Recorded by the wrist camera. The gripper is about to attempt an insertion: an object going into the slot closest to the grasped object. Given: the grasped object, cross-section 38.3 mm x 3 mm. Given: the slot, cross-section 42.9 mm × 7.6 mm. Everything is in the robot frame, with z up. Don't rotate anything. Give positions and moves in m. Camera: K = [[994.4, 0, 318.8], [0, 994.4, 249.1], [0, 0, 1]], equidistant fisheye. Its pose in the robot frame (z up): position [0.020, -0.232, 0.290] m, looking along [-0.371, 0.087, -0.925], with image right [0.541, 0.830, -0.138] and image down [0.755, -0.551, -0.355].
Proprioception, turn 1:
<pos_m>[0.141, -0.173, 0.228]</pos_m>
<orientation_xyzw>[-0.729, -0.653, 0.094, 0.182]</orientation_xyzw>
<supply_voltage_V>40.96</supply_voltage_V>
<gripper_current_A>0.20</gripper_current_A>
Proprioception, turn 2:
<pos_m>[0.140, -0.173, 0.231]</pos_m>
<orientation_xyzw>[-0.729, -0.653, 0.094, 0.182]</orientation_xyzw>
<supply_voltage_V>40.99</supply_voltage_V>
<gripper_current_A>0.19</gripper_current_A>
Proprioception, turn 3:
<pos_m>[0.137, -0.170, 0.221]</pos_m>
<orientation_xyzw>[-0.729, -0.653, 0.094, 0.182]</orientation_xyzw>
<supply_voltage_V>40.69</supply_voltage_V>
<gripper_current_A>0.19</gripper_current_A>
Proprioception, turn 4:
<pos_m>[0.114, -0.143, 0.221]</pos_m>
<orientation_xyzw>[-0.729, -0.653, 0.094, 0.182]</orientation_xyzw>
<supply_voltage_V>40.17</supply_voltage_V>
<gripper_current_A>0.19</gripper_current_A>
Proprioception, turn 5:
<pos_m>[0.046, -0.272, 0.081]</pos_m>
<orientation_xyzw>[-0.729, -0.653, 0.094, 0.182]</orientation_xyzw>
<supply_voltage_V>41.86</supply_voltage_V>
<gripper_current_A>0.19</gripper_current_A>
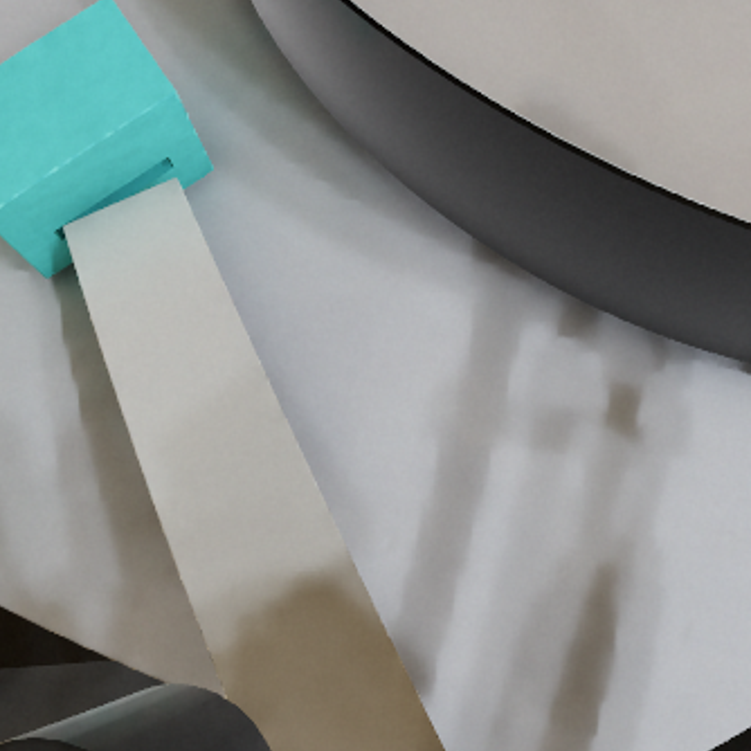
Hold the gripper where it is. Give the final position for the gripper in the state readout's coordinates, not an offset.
[0.046, -0.272, 0.081]

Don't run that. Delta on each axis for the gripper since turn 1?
[-0.095, -0.099, -0.147]
